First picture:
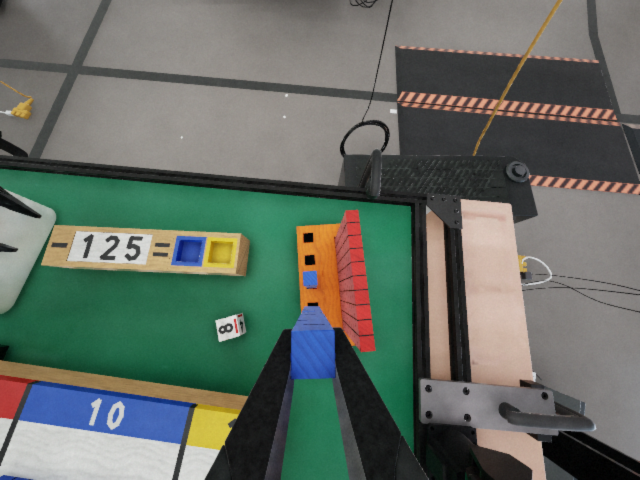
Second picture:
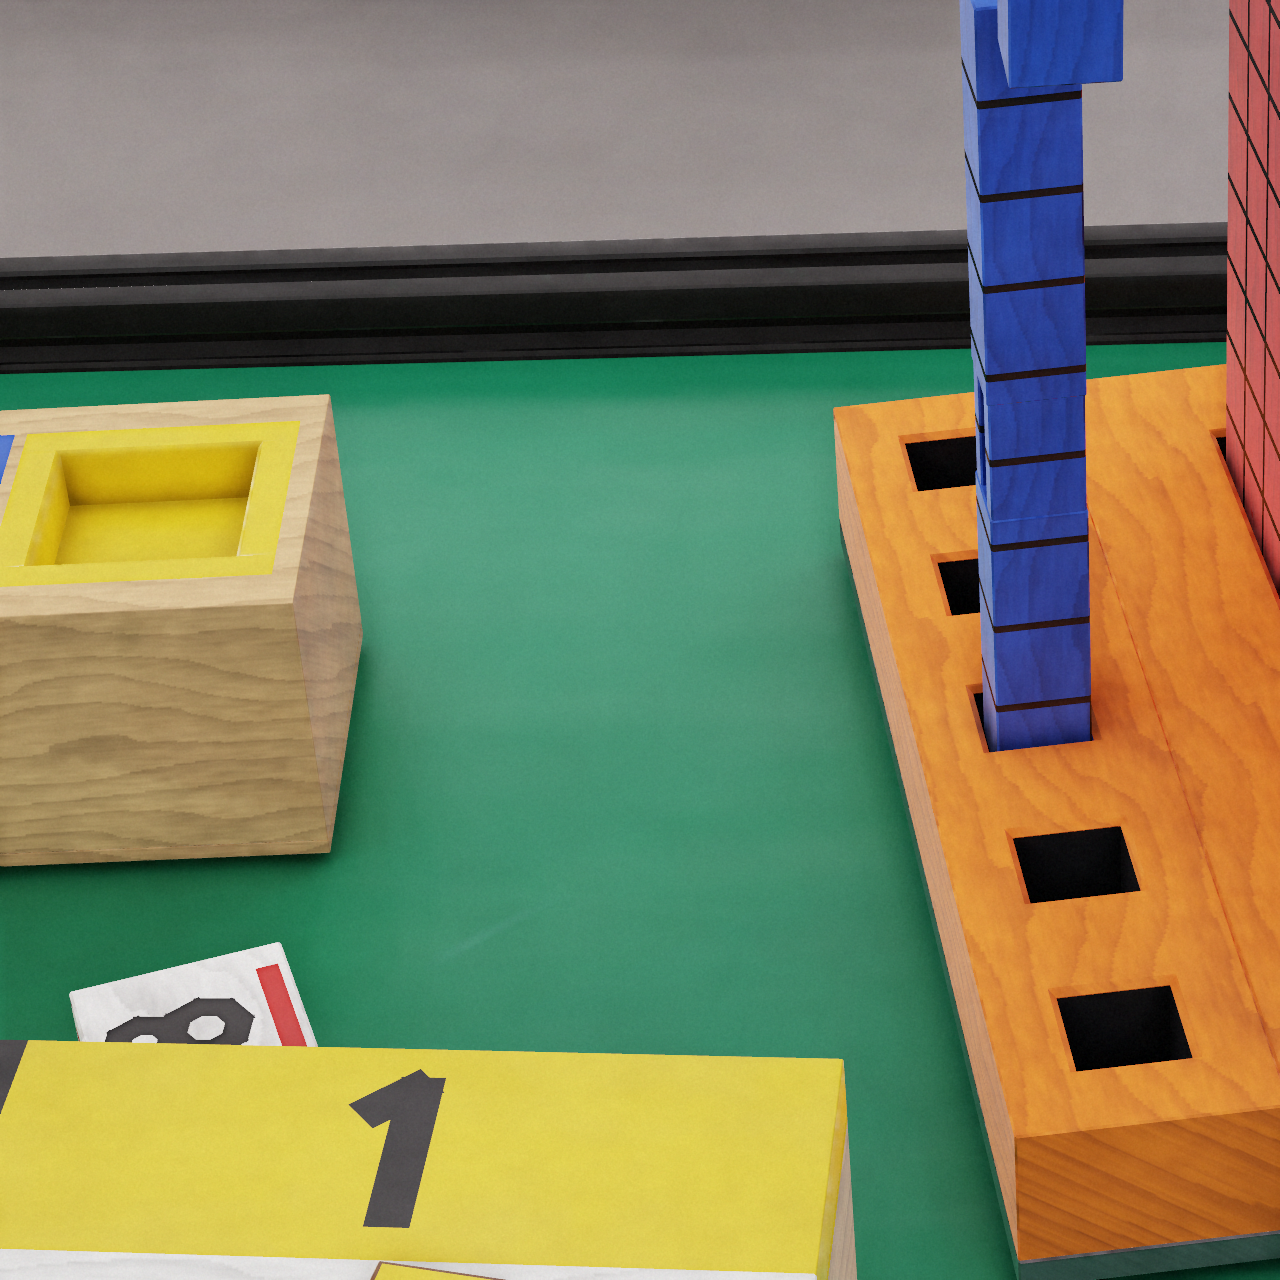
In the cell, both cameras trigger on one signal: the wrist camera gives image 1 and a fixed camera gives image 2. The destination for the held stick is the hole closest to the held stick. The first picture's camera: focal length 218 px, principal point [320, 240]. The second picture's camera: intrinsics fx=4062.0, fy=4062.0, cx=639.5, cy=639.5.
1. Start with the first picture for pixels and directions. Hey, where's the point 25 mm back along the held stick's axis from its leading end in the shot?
[311, 316]
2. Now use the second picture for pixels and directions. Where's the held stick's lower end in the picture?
[1059, 60]
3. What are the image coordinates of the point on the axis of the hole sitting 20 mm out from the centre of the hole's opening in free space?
[1074, 744]
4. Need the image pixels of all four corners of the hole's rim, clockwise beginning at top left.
[1008, 830], [1122, 817], [1145, 888], [1028, 901]
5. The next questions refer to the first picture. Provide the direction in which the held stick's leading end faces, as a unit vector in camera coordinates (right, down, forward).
[-0.04, 0.24, 0.97]
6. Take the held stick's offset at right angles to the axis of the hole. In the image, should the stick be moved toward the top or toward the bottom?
Bottom
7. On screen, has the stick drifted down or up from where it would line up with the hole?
Up
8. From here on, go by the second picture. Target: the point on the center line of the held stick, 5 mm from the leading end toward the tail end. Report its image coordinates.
[1059, 24]
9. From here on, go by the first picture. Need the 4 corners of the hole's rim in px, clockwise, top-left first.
[307, 302], [318, 301], [318, 313], [307, 314]
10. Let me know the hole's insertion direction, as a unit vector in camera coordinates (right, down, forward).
[-0.02, 0.23, 0.97]
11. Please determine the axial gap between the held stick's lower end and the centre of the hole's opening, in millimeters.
122.8
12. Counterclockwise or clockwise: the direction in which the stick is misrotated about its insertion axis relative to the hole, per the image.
clockwise
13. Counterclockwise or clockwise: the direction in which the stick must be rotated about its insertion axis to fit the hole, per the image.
counterclockwise
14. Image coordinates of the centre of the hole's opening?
[313, 308]
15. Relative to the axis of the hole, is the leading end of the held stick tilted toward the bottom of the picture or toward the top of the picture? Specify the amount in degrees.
0.3° down
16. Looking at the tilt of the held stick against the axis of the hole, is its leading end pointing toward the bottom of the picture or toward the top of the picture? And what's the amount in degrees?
0.3° down
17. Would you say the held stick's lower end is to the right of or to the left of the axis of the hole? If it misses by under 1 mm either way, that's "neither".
neither
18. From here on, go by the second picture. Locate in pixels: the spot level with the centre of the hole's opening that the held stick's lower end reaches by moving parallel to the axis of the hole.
[1074, 847]
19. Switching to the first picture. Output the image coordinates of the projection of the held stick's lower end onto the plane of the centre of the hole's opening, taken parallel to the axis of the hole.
[313, 306]
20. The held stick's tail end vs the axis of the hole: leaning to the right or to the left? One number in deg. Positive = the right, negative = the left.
0.9
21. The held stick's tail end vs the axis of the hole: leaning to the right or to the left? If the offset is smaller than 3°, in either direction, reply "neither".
neither
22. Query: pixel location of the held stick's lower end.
[311, 314]
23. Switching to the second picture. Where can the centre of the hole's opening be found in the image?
[1076, 859]
